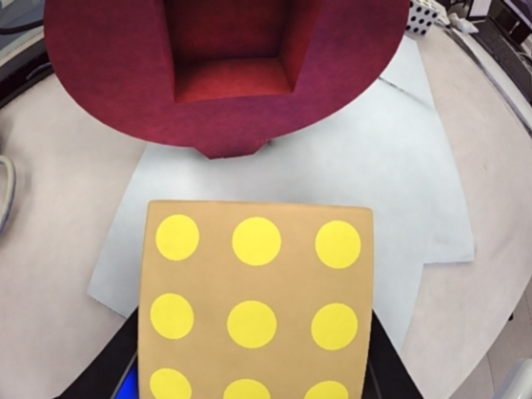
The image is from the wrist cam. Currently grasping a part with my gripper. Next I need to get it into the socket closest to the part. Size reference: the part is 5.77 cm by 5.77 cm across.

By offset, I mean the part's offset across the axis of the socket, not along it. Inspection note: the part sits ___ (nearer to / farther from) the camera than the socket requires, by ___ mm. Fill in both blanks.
Farther from, 19 mm

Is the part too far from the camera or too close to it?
Too far from the camera, by 19 mm.

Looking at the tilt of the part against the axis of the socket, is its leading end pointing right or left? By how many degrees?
Right, 13°

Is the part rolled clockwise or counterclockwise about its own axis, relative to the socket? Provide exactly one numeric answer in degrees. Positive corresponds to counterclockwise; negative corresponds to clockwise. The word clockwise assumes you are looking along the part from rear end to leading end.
9

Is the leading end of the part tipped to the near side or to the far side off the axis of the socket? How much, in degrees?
Near side, 2°

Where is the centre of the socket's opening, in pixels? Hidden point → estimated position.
[238, 49]

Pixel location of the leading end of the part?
[261, 223]

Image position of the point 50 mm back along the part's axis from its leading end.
[253, 367]

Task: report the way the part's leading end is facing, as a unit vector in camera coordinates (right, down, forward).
[0.06, -0.98, 0.17]

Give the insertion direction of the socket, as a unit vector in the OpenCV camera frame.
[-0.17, -0.96, 0.24]

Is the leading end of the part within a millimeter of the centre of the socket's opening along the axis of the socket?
No

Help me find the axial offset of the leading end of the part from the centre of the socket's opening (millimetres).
67 mm

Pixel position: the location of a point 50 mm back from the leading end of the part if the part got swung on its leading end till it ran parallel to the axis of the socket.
[287, 368]

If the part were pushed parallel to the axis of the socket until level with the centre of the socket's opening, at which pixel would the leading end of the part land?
[232, 82]
